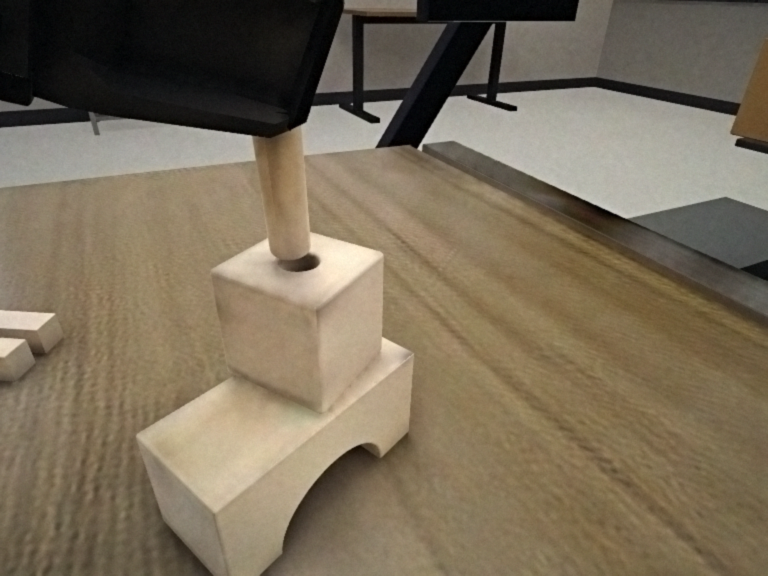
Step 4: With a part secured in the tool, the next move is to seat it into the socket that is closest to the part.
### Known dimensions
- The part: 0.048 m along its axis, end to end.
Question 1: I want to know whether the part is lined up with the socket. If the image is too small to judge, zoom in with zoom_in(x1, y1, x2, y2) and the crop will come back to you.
zoom_in(160, 90, 390, 320)
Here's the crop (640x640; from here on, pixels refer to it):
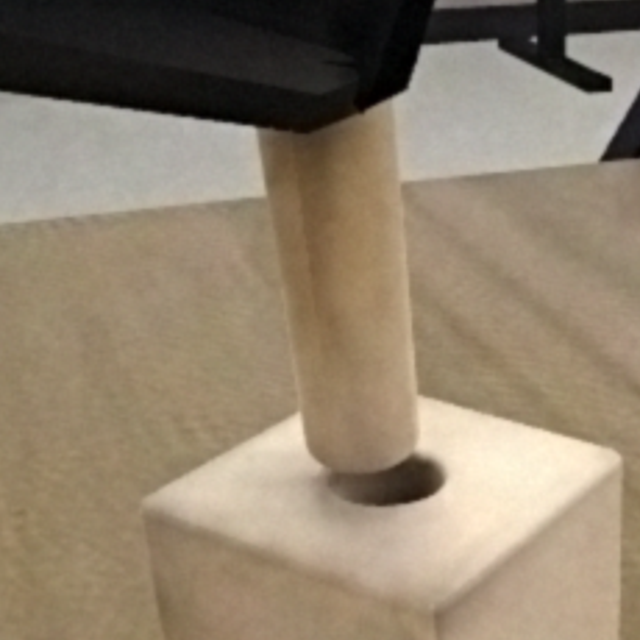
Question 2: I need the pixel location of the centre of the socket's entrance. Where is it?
(388, 475)
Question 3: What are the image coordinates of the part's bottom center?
(363, 439)
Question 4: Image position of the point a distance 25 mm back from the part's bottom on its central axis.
(330, 162)
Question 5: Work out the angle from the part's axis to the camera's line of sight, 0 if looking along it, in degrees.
50 deg
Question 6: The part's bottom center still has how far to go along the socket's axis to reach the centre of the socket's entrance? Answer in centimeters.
0.3 cm
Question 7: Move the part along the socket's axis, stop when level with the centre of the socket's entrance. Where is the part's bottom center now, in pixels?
(366, 474)
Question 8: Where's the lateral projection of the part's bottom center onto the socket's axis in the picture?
(385, 440)
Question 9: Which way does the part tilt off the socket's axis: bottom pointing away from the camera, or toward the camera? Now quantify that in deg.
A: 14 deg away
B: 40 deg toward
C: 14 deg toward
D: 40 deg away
A
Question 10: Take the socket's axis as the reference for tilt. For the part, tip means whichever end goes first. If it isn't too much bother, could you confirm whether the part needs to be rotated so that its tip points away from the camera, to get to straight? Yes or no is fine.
No
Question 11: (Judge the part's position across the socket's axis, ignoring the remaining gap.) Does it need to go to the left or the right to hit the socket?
right
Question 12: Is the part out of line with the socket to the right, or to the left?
left
